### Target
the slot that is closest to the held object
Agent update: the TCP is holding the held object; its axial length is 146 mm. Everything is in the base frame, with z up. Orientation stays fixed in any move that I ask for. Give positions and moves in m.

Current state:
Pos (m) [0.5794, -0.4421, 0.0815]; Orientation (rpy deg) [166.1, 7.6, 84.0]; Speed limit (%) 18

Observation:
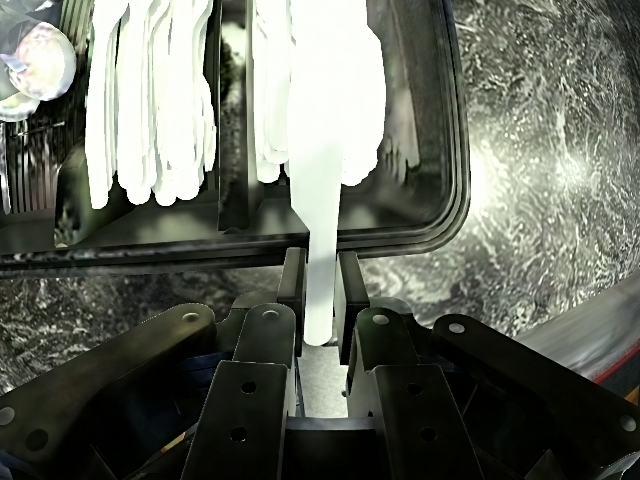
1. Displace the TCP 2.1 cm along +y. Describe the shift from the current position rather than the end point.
[0.0000, 0.0210, 0.0000]
